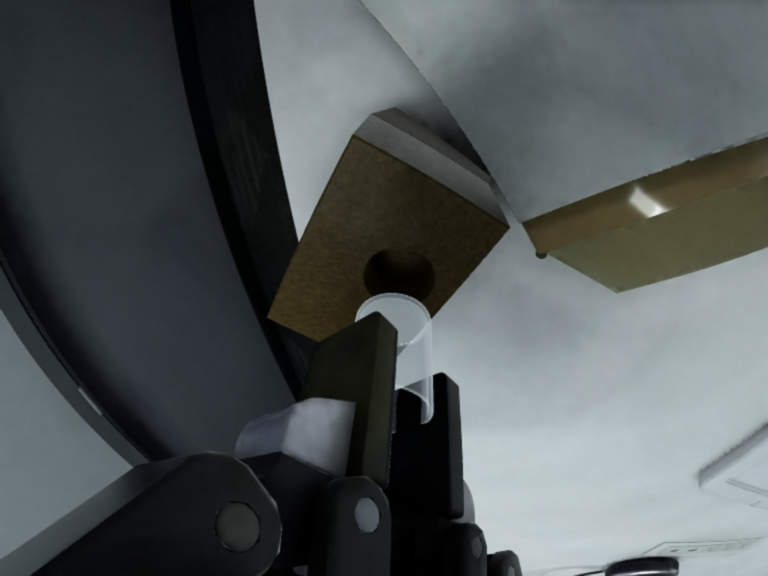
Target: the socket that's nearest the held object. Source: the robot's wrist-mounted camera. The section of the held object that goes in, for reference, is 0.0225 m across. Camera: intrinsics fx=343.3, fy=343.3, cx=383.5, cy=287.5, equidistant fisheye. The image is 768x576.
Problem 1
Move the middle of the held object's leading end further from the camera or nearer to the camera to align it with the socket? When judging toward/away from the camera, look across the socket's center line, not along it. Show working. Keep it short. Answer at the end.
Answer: Leading end at (393, 320), socket at (399, 278)
Gap along the axis ≈ 24.2 mm
Pushed straight in, it lands at (398, 273)
Its miss has a component of 5.0 px nearer to the camera
Scale that way ≈ 2.33 px/mm
Offset = 5.0 / 2.33 = 2.1 mm
Answer: further
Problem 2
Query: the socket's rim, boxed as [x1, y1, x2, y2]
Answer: [363, 247, 435, 306]
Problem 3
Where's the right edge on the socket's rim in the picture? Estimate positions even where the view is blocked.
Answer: (435, 282)
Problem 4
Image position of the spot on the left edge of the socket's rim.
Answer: (363, 275)
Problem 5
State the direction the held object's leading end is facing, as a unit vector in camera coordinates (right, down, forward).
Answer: [0.09, -0.61, 0.78]
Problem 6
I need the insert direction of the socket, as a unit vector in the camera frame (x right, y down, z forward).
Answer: [0.09, -0.60, 0.79]
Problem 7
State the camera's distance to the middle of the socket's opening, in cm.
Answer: 12.1 cm
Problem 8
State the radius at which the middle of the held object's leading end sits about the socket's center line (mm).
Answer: 2.2
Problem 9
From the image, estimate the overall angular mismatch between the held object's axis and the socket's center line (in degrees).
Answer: 1
